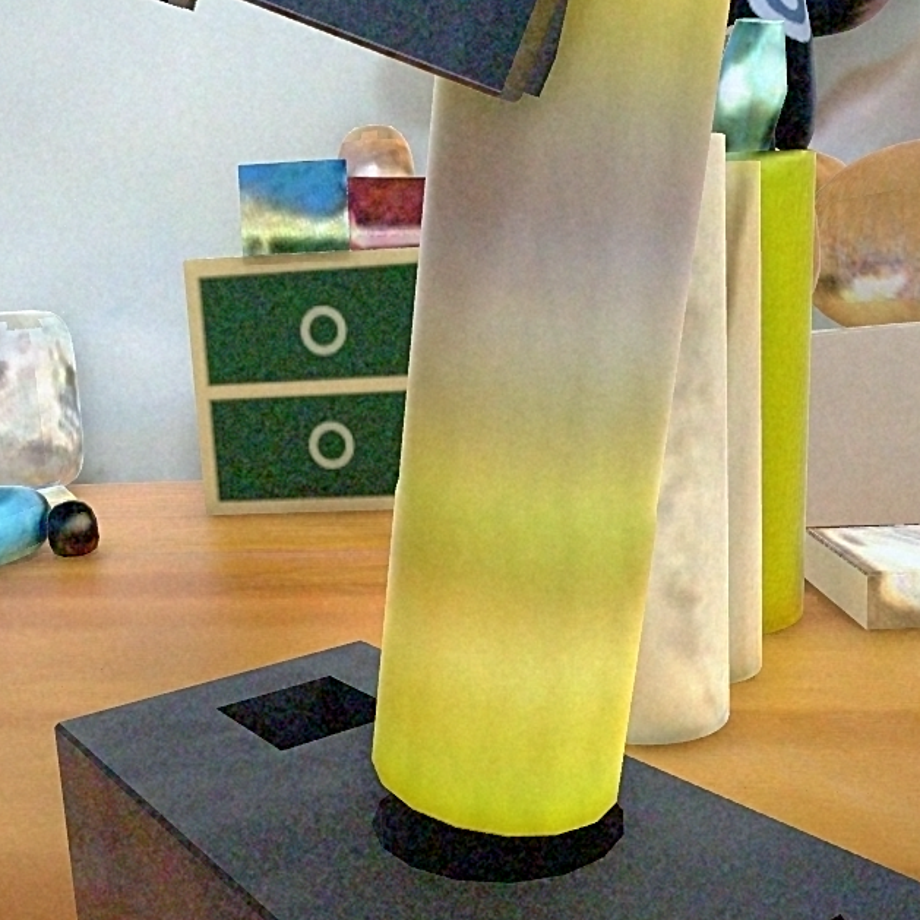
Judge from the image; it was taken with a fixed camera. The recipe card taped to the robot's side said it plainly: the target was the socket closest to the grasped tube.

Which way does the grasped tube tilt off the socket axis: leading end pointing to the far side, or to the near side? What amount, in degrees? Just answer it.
Far side, 3°
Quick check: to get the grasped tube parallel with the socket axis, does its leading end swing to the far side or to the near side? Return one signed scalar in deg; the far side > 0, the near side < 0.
-3
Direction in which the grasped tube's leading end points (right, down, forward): [-0.07, 0.97, 0.24]
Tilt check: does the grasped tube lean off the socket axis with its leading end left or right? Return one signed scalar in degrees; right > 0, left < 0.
-9
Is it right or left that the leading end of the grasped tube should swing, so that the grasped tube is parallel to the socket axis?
Right
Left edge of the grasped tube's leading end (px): (371, 758)
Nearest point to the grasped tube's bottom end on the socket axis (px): (494, 771)
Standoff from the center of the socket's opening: 4.4 mm
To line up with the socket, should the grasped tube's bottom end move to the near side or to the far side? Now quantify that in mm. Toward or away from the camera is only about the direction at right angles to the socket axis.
Far side, 0.3 mm
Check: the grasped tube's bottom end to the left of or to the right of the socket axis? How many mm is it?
Left, 0.1 mm
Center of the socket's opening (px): (496, 816)
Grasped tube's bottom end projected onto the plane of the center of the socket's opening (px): (495, 818)
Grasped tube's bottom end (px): (493, 773)
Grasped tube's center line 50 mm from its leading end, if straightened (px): (466, 211)
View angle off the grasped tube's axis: 63°
